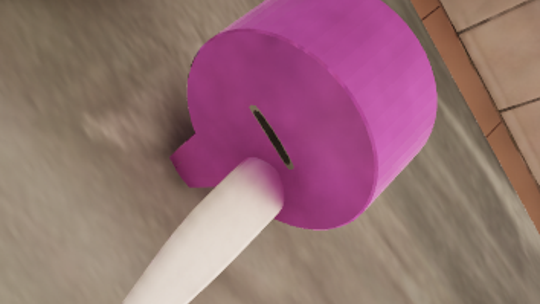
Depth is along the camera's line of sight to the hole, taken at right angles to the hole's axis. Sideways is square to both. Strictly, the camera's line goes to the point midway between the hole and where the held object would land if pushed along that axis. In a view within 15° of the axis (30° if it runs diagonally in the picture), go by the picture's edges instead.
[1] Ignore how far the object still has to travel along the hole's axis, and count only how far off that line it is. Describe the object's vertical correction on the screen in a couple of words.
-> Move it up
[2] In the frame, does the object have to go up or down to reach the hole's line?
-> It has to go up in the frame.
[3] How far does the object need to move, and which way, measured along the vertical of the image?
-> 7.1 mm toward the top
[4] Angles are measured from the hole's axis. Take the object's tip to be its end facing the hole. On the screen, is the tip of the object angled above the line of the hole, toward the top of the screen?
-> Yes
